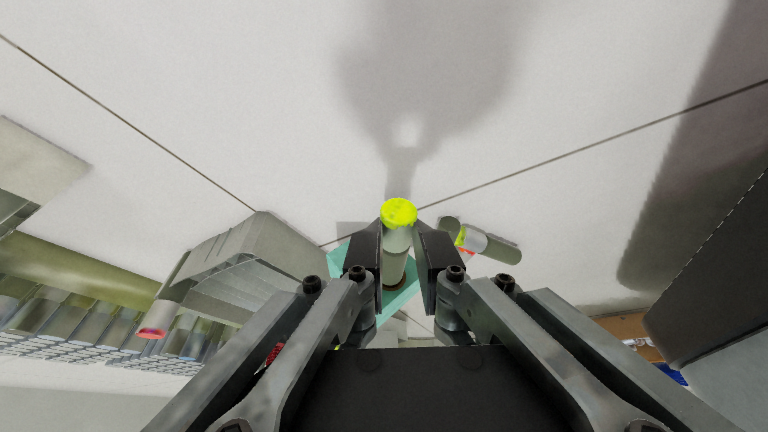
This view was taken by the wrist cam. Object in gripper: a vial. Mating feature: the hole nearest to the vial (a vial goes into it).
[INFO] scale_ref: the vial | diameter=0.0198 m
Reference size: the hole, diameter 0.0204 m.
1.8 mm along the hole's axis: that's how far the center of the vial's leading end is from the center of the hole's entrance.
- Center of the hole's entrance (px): [389, 275]
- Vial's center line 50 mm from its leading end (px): [394, 239]
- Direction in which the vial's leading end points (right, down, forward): [-0.04, 0.61, 0.79]
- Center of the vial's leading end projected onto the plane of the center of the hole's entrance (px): [389, 275]
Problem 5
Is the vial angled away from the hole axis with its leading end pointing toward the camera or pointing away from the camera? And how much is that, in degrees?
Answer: Away, 4°
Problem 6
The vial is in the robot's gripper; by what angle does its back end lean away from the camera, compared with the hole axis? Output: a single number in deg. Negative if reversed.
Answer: -4
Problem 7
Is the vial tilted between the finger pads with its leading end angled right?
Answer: No
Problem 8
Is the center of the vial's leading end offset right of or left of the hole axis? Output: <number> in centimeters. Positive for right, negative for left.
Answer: 0.0
